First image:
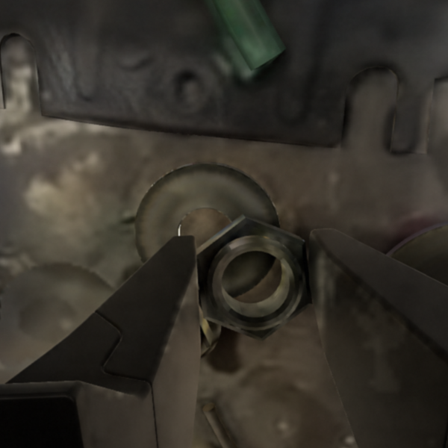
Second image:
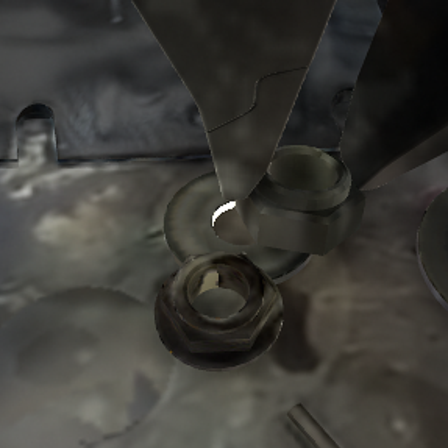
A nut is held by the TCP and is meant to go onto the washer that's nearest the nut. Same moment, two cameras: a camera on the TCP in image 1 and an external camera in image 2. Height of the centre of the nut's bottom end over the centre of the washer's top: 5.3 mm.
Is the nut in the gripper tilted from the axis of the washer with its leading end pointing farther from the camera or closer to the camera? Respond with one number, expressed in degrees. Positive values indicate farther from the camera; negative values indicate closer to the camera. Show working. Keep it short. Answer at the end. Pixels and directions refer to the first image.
Leading end at (250, 272)
10 mm back along its center line: (255, 284)
If it were straight, that would be at (249, 295)
The difference has a component of 10.6 px closer to the camera
At about 5.19 px/mm, that's 10.6 / 5.19 = 2.0 mm
Its tail end leans asin(2.0 / 10) = 12° that way, so its leading end points farther from the camera
So: +12
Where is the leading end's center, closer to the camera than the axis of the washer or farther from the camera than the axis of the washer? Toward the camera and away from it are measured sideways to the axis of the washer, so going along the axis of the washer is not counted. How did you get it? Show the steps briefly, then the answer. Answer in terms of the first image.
The first image: leading end at (250, 272), washer at (206, 235)
The second image: leading end at (297, 217), washer at (242, 221)
Let g be the gap along the axis, d the offset away from the first image's camera, and s the offset to the right in the first image
s ≈ 9.5 mm
In the first image it looks 4.9 mm out along the axis: 0.35 g + 0.93 d - 0.1 s = 4.9
In the second image it looks 1.1 mm out along the axis: 0.67 g - 0.74 d + 0.08 s = 1.1
Solving: g = 5.3 mm, d = 4.3 mm
So: Farther
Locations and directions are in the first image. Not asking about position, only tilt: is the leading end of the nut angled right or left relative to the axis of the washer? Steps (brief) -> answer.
Leading end at (250, 272)
10 mm back along its center line: (255, 284)
If it were straight, that would be at (249, 295)
The difference has a component of 4.1 px right
At about 5.72 px/mm, that's 4.1 / 5.72 = 0.7 mm
Its tail end leans asin(0.7 / 10) = 4° that way, so its leading end points left
So: Left
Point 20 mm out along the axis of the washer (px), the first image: (196, 275)
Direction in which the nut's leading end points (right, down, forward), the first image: [0.03, -0.13, 0.99]
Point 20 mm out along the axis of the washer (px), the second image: (244, 142)
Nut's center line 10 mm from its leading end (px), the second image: (303, 170)
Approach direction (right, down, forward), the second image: [-0.09, 0.61, 0.79]
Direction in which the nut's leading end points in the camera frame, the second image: [-0.13, 0.76, 0.64]
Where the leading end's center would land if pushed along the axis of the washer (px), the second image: (295, 236)
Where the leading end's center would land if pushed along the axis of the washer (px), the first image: (251, 262)
